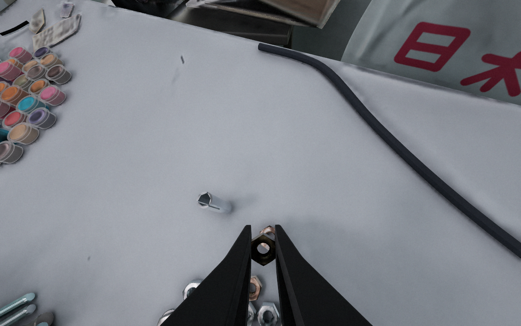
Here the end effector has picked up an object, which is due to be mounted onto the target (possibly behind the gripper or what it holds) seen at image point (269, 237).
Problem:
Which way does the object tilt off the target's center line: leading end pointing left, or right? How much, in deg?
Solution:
5.9° left
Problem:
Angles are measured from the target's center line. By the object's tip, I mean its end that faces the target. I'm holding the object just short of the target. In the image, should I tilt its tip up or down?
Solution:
Down
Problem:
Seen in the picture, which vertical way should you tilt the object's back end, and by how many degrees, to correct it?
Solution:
Up, 10.7°
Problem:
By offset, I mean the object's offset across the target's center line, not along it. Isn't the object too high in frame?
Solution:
No
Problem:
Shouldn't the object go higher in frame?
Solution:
Yes
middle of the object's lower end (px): (263, 246)
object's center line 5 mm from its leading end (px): (263, 249)
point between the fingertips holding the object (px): (263, 232)
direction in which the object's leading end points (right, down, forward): [0.01, 0.17, 0.99]
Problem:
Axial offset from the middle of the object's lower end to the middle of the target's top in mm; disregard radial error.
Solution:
Unclear from nearly end-on: probably 24 to 40 mm. A side view would settle it.
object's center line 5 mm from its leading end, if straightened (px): (262, 247)
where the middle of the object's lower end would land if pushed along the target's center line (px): (266, 243)
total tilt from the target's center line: 12.3°
